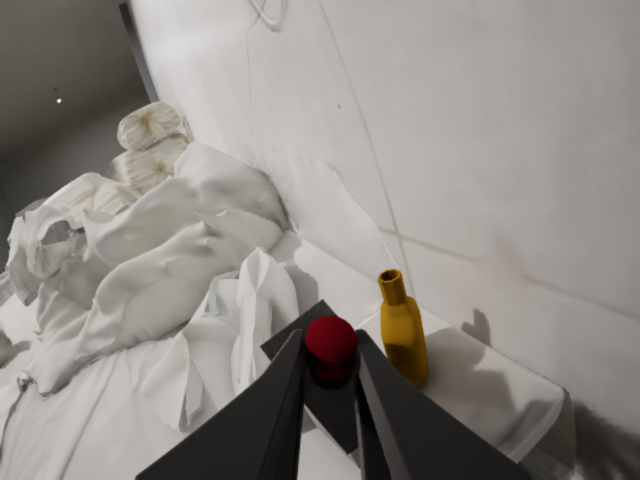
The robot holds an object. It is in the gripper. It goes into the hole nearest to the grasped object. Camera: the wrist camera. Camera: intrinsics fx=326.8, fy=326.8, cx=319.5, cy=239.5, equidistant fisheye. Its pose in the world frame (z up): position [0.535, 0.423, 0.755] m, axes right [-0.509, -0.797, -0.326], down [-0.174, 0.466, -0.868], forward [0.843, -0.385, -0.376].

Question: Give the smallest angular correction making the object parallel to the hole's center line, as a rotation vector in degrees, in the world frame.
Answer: [-6, 2, -5]
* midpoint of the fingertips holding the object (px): (329, 342)
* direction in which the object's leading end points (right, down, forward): [-0.08, 0.55, 0.83]
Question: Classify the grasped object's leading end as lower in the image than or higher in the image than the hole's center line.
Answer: higher
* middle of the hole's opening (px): (329, 367)
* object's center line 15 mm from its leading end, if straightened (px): (327, 348)
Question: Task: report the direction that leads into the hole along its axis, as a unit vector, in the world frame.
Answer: [0.61, -0.14, -0.78]
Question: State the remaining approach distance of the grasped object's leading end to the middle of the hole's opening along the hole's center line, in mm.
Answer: Can't tell exactly when looking along the axis: probably 8 to 23 mm. A look from the side would settle it.
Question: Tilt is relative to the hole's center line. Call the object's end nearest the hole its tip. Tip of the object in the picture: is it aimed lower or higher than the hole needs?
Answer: lower
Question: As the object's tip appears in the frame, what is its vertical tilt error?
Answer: Tip tilted down
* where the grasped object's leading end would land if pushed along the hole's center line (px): (330, 364)
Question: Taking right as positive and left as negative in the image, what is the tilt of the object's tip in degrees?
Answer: -8°
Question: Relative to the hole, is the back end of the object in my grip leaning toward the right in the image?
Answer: Yes
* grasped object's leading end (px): (329, 356)
